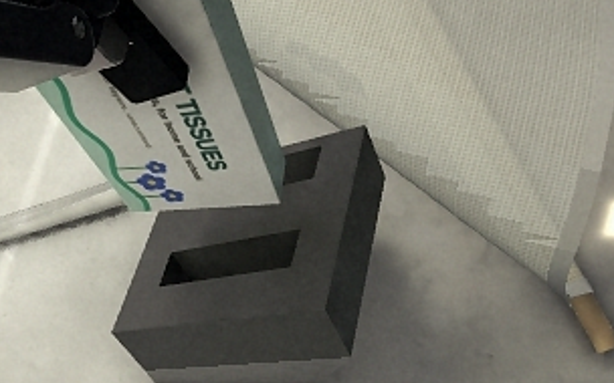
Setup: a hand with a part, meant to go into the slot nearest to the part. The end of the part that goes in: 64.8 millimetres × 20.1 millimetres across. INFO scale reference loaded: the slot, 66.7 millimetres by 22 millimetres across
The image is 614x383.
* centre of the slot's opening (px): [226, 259]
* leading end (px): [205, 187]
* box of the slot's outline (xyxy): [158, 228, 300, 287]
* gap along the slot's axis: 36.9 mm
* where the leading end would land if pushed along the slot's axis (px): [242, 246]
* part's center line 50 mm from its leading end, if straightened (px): [146, 90]
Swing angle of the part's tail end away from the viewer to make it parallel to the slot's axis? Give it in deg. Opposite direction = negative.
22
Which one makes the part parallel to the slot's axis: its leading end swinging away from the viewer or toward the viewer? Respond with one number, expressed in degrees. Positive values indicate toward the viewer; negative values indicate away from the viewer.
22
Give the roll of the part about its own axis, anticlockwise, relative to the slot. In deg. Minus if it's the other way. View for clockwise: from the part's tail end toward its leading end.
0
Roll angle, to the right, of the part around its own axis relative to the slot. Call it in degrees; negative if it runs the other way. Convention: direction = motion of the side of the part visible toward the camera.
0
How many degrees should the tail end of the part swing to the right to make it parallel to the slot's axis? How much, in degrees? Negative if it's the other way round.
-1
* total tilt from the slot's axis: 22°
